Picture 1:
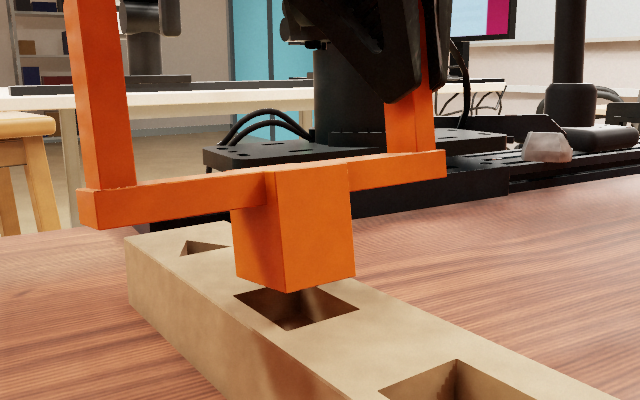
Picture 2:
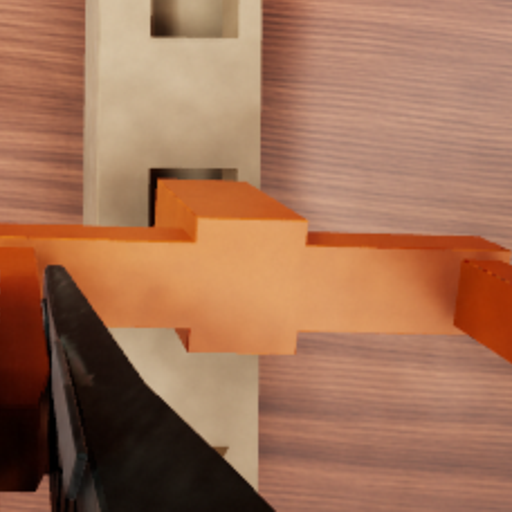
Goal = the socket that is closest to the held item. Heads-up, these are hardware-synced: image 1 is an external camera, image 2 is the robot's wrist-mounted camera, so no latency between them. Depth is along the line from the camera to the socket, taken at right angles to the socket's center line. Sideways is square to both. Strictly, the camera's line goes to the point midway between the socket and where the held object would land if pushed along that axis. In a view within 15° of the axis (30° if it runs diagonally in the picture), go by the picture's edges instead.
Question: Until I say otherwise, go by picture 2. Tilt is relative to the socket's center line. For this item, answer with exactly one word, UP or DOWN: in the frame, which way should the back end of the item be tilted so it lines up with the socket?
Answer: UP

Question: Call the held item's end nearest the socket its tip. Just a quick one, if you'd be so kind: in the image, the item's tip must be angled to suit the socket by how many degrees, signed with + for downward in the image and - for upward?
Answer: +7°

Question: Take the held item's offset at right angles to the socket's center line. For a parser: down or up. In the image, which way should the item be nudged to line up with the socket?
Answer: up
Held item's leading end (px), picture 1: (294, 276)
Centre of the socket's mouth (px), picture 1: (294, 302)
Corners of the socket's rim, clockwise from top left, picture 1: (232, 295), (300, 278), (360, 309), (286, 331)
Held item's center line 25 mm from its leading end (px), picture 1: (286, 186)
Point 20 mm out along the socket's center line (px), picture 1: (293, 232)
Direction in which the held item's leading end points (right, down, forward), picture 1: [0.08, 0.99, 0.11]
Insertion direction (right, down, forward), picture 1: [0.01, 0.98, 0.22]
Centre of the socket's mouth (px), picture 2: (193, 224)
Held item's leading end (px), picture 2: (197, 234)
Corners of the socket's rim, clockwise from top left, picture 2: (149, 167), (237, 168), (236, 281), (148, 280)
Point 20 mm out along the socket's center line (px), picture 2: (221, 241)
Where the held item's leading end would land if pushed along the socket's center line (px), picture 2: (189, 229)
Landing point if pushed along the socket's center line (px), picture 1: (294, 299)
